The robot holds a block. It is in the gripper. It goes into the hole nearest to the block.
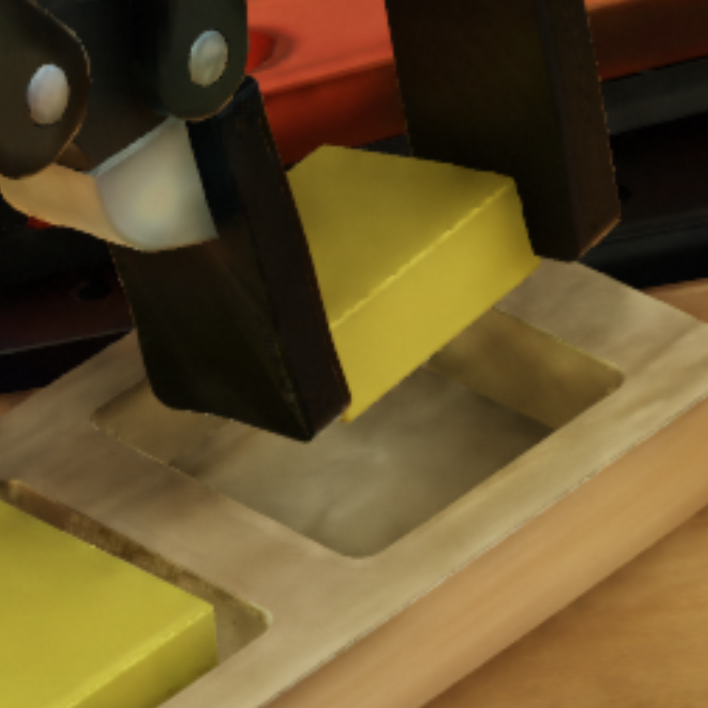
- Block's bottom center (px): [348, 327]
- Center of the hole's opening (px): [358, 399]
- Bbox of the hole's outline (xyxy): [81, 246, 637, 564]
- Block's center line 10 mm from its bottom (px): [324, 238]
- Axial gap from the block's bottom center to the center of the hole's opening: 9 mm
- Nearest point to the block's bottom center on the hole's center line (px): [352, 326]
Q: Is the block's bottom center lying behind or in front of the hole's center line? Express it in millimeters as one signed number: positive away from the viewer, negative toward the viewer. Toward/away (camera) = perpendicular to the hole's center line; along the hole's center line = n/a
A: 0
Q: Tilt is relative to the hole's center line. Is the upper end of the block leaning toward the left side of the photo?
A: Yes
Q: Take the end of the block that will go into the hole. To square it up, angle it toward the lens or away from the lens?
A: Away from the lens
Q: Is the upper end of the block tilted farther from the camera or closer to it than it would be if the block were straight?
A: farther
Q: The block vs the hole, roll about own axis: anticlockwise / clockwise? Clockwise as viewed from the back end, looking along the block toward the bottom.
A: Anticlockwise
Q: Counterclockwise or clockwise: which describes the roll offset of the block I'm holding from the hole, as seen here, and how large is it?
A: Counterclockwise, 6°.
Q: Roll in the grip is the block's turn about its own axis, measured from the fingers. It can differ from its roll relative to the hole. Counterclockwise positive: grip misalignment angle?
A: +7°
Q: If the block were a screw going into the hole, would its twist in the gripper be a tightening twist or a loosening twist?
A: It would be a loosening twist of 7 degrees.
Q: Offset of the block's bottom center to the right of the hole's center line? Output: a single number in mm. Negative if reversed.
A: 0
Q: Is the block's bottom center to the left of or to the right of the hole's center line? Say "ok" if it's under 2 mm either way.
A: ok
